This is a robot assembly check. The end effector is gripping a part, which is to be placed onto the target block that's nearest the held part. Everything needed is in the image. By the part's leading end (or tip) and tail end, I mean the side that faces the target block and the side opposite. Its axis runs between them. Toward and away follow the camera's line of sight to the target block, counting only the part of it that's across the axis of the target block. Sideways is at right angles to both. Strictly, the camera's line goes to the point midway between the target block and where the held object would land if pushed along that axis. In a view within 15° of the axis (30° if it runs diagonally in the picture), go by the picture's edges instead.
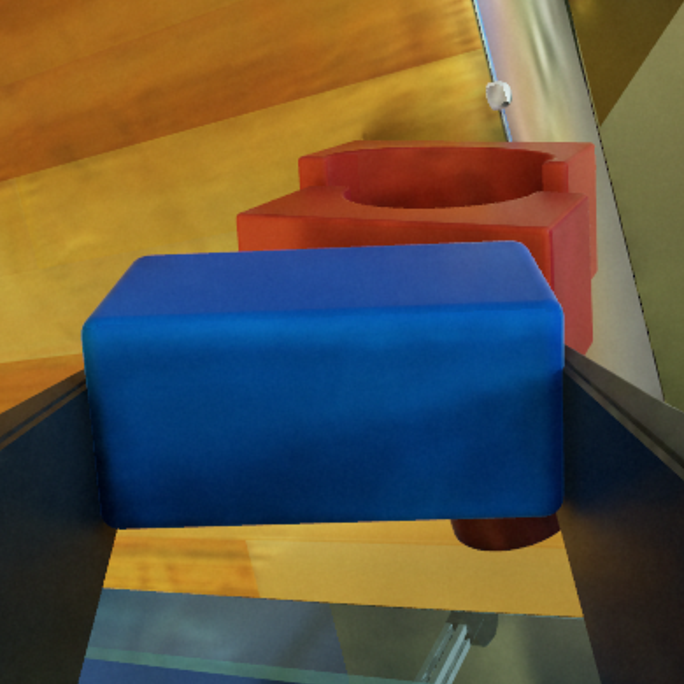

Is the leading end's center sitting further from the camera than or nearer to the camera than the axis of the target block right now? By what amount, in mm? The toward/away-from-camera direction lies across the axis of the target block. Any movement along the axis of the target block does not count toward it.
0.4 mm further
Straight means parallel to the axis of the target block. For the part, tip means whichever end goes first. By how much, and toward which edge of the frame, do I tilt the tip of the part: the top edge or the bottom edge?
18.4° toward the bottom edge
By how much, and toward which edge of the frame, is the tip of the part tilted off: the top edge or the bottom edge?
18.4° toward the top edge
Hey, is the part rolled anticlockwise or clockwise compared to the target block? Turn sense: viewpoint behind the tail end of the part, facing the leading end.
Clockwise
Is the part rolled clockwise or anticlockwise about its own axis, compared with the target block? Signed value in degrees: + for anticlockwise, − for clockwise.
-1.7
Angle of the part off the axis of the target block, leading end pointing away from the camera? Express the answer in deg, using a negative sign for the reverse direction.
19.2
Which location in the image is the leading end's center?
(333, 332)
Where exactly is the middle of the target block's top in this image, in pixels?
(380, 303)
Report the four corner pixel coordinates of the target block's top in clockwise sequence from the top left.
(231, 212), (551, 227), (557, 410), (243, 364)
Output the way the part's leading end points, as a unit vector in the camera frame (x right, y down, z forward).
[0.02, -0.18, 0.98]
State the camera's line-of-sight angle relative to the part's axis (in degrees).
23.7
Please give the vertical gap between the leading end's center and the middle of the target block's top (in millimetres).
16.5
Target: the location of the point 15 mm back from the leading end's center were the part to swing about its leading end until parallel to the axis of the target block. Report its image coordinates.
(284, 367)
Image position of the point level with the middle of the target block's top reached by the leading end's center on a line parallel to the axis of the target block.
(377, 301)
